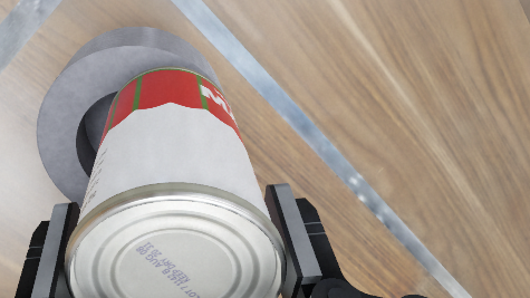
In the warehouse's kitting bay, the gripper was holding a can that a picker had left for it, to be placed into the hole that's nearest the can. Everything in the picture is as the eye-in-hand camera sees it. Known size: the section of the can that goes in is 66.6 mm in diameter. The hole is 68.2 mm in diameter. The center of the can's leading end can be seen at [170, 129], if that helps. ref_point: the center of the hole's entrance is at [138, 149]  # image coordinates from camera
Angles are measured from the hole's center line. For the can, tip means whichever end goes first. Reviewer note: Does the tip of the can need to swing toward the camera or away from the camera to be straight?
The tip needs to swing 2° away from the camera.

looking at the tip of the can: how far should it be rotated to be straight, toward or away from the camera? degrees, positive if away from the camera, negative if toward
+2°

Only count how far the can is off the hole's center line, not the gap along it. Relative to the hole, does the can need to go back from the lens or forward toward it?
Back from the lens, 14.3 mm.

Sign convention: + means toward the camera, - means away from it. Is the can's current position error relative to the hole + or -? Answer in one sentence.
The error is +.

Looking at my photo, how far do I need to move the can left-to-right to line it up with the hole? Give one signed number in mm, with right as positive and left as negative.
-17.3 mm

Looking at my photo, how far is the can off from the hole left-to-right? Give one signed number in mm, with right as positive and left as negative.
+17.3 mm
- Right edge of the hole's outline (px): [199, 151]
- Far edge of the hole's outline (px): [138, 200]
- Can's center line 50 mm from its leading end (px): [172, 184]
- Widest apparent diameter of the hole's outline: 124 px
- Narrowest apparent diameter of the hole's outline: 110 px
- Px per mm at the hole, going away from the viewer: 1.6
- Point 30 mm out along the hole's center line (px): [135, 179]
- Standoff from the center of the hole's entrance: 3.3 mm
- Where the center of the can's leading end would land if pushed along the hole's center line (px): [170, 126]
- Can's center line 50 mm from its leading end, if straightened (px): [174, 181]
